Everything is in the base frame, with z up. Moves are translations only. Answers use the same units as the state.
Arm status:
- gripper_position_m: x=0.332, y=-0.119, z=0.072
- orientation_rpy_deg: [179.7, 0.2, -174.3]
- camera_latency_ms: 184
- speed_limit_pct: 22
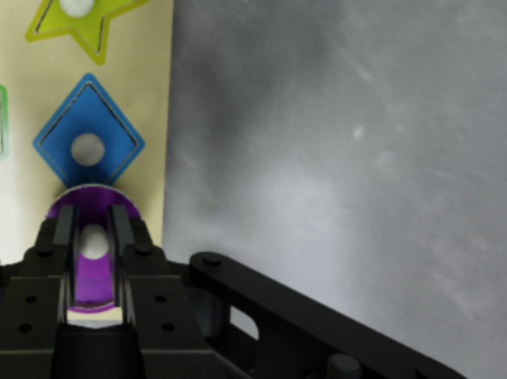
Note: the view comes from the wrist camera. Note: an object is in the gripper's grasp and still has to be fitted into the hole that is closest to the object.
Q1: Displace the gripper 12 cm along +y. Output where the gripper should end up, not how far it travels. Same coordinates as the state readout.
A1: x=0.332, y=0.001, z=0.072
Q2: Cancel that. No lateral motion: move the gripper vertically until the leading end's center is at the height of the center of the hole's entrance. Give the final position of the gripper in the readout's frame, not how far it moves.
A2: x=0.332, y=-0.119, z=0.065
